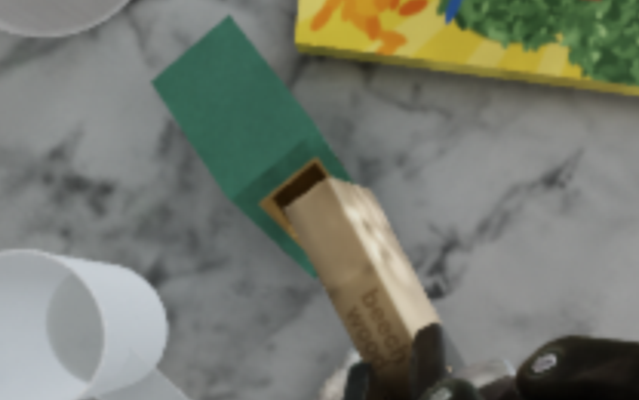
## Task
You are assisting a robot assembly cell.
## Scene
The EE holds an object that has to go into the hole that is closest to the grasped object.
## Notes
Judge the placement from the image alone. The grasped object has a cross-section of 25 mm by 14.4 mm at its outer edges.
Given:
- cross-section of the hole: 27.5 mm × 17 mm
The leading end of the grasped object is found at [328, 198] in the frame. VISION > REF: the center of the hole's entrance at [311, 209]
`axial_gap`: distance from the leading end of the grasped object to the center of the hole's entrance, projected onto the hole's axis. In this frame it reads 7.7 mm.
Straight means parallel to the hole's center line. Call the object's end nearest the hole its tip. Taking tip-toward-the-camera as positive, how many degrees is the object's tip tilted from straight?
18 degrees

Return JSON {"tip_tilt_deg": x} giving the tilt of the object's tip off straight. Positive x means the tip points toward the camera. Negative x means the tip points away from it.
{"tip_tilt_deg": 18}

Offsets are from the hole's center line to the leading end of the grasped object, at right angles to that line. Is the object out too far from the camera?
No

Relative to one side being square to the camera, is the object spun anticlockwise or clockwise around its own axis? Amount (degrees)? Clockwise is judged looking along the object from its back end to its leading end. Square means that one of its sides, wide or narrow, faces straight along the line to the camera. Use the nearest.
21 deg anticlockwise

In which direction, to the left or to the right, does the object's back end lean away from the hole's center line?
Left

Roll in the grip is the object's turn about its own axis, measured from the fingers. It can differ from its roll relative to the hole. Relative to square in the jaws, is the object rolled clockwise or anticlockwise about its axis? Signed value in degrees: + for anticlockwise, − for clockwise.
8

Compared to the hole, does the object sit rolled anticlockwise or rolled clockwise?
Anticlockwise

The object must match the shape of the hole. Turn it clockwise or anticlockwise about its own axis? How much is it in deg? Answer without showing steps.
16 deg clockwise

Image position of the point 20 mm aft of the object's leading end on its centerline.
[365, 268]

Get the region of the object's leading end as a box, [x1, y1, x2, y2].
[281, 174, 370, 217]

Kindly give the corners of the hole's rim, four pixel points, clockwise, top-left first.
[263, 204], [315, 161], [353, 213], [308, 249]

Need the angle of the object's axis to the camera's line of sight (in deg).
71

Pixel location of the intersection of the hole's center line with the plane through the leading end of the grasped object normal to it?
[325, 228]

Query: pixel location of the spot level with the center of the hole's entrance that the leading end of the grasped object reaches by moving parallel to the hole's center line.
[313, 178]

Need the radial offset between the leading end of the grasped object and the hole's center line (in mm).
10.9
